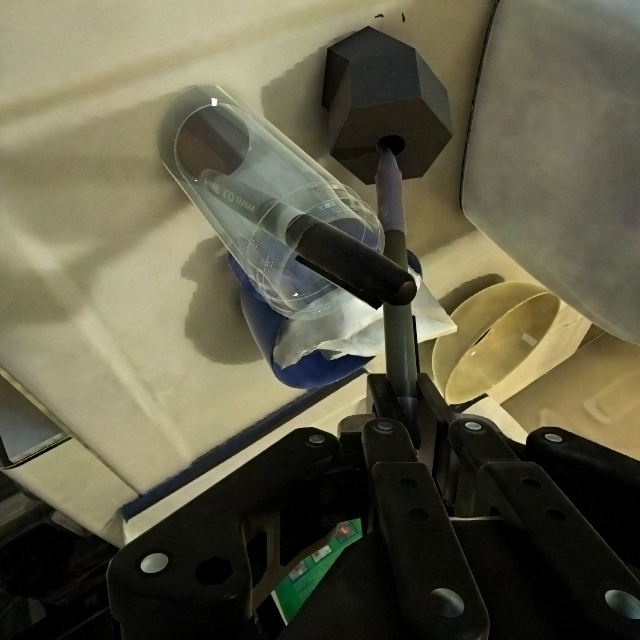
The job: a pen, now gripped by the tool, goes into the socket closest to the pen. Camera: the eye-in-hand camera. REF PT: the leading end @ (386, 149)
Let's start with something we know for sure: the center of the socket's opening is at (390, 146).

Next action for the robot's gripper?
Swing the pen's rear end 3° away from the camera, pivoting on its leading end. Move the pen 1.8 mm right. Then slide it straight in.
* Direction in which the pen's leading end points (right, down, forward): [0.02, -0.89, 0.46]
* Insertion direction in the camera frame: [-0.01, -0.91, 0.42]
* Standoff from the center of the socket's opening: 1.8 mm
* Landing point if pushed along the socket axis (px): (386, 146)
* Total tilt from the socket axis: 3°
